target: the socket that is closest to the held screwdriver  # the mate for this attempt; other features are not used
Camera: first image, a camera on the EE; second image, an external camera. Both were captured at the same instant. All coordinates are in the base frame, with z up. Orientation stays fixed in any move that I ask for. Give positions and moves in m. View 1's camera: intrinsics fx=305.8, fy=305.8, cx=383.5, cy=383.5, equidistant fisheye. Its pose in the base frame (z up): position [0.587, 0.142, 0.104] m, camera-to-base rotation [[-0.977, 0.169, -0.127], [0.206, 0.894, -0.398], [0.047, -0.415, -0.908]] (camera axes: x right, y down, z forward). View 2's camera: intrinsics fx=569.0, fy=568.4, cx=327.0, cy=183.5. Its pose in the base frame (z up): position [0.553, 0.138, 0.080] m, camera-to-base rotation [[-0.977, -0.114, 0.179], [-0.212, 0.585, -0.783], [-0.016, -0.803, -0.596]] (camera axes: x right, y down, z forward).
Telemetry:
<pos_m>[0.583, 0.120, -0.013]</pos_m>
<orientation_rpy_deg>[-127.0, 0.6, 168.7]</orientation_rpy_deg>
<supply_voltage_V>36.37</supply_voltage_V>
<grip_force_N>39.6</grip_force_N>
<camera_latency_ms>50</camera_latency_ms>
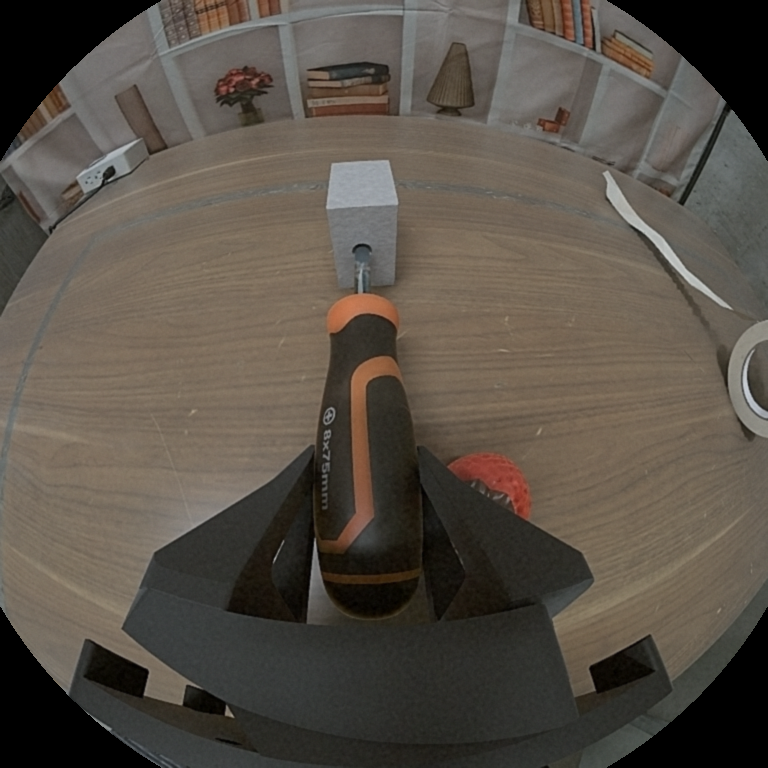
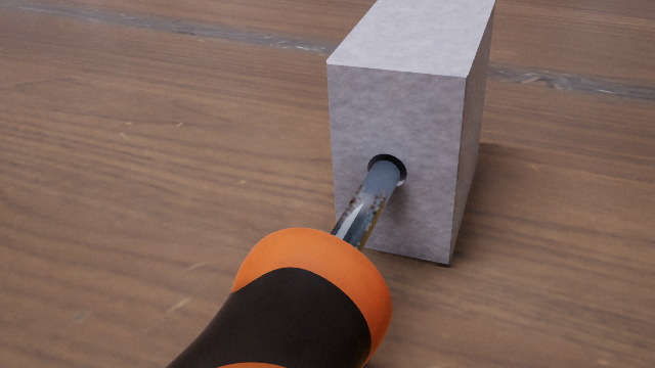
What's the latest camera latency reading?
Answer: 50 ms
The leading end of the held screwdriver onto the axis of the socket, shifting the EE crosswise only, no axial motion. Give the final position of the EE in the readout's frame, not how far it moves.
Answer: [0.583, 0.120, -0.013]
